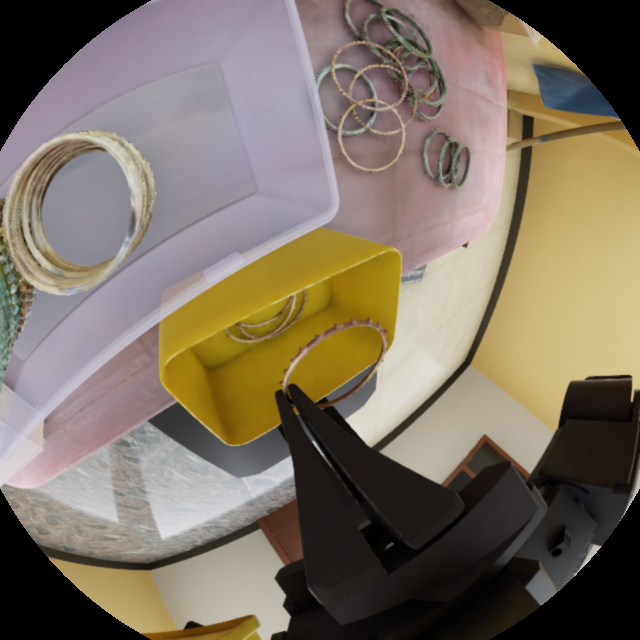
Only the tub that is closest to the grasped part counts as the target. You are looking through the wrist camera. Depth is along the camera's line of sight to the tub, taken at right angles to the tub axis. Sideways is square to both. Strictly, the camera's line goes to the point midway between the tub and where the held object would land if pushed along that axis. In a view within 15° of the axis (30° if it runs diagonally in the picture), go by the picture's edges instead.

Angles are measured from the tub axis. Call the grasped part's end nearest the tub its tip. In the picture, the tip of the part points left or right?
right
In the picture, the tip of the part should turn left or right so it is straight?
left
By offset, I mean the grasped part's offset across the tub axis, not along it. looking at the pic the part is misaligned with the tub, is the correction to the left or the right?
to the left
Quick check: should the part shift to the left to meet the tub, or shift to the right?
It should shift to the left.
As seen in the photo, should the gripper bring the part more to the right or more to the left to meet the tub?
It should bring it more to the left.
